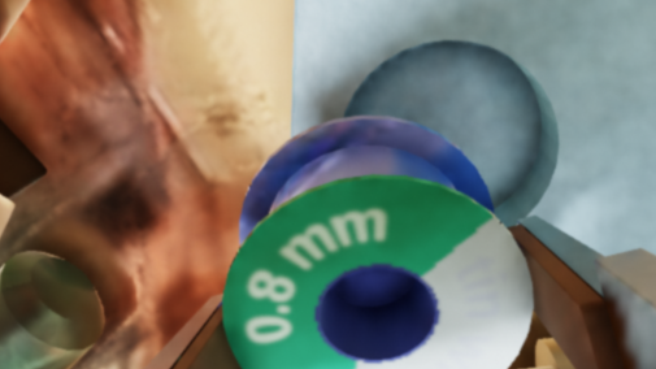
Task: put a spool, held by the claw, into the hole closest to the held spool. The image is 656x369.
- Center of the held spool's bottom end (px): (365, 231)
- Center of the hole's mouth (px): (447, 148)
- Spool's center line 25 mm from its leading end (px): (376, 307)
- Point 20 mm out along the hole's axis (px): (457, 172)
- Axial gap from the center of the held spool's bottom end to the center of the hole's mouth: 33.1 mm
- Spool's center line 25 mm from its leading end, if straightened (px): (365, 289)
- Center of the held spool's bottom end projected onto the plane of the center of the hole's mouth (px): (366, 180)
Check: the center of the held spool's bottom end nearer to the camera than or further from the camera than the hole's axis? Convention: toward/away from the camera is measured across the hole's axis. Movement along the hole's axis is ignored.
Further
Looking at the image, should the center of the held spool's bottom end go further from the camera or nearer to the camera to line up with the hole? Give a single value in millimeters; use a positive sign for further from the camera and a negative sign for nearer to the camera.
-5.3
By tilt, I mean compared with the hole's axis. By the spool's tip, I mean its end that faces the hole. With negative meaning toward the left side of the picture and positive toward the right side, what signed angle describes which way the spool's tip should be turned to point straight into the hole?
+3°
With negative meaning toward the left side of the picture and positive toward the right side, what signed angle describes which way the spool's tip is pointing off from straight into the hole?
-3°
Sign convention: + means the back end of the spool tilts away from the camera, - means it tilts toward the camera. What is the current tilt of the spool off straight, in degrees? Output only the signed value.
+10
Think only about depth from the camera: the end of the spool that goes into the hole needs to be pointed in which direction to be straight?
Away from the camera
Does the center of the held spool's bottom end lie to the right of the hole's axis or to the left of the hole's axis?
Left
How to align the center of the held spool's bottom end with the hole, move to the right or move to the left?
Right
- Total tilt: 10°
